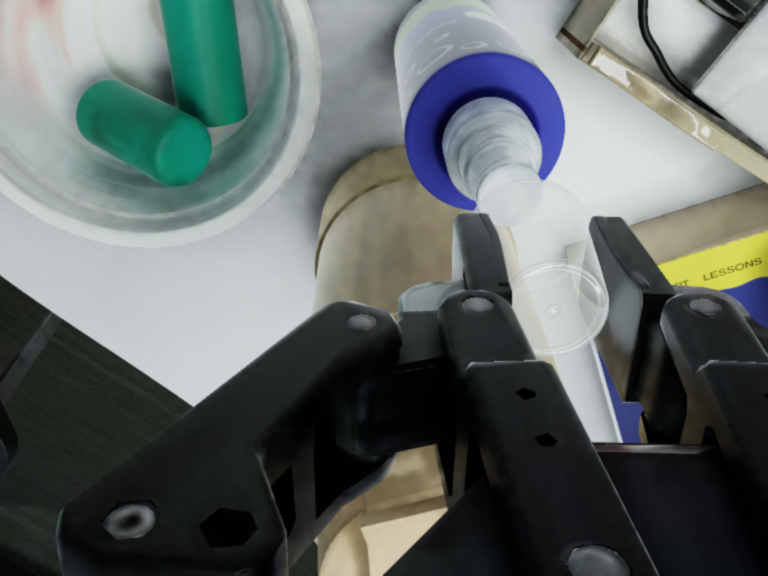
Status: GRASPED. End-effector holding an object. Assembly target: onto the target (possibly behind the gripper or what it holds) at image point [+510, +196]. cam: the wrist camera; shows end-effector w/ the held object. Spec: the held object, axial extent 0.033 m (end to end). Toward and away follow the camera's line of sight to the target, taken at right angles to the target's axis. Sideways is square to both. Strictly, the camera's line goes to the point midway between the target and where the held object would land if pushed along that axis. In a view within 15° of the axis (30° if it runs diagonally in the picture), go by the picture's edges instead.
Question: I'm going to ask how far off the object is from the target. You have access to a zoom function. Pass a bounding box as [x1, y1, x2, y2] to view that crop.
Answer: [400, 130, 630, 360]
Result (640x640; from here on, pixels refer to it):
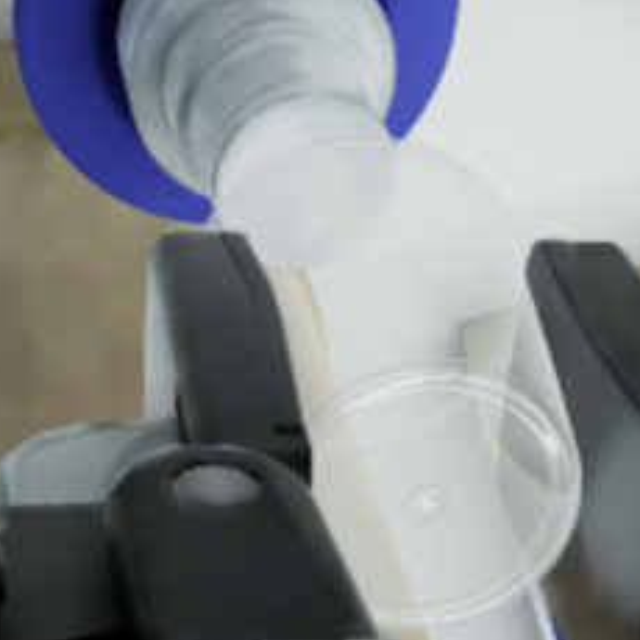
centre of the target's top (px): (306, 184)
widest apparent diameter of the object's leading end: 349 px
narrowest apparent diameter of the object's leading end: 305 px
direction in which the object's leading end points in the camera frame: [0.00, -0.48, 0.88]
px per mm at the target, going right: 11.0
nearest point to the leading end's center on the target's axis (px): (362, 321)
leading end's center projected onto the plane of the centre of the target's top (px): (297, 161)

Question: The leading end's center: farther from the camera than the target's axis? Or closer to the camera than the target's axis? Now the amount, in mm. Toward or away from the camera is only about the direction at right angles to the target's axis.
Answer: 2.5 mm closer

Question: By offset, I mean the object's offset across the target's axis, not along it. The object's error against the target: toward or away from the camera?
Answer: Toward

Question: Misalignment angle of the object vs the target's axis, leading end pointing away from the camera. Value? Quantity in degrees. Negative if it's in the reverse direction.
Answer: -0.6

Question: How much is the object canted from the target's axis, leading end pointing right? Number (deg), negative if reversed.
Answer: +1.1
